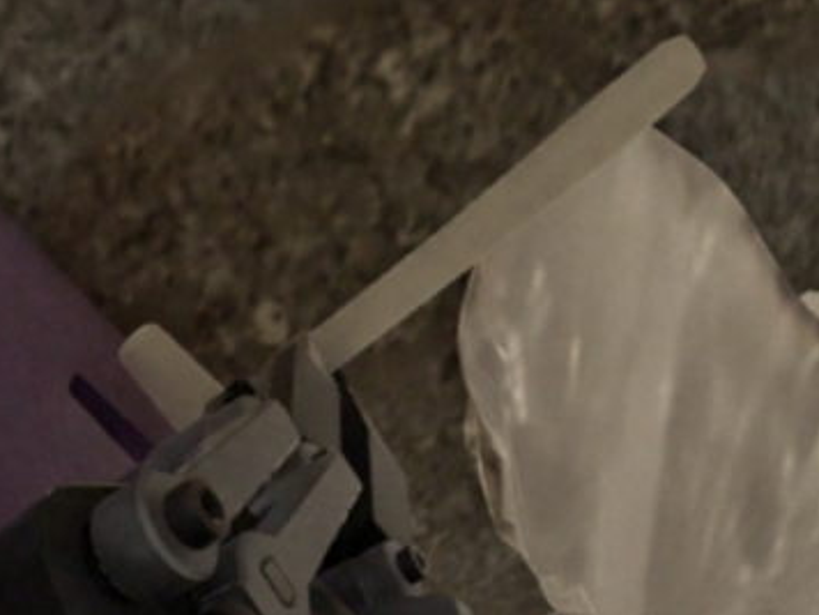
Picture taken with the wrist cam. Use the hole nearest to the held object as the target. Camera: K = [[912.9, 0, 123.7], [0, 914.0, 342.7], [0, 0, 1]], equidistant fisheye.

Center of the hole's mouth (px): (163, 472)
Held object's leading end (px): (195, 449)
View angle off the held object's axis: 72°
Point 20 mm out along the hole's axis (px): (238, 414)
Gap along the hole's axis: 5 mm
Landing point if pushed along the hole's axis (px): (177, 462)
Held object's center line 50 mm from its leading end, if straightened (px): (380, 303)
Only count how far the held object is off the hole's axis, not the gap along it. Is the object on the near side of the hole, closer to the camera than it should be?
No
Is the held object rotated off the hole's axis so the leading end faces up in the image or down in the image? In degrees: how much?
Up, 1°
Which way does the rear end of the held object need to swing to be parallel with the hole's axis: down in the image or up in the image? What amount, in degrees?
Up, 1°
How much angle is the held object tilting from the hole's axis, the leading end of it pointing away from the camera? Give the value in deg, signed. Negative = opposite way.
-1
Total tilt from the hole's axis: 1°
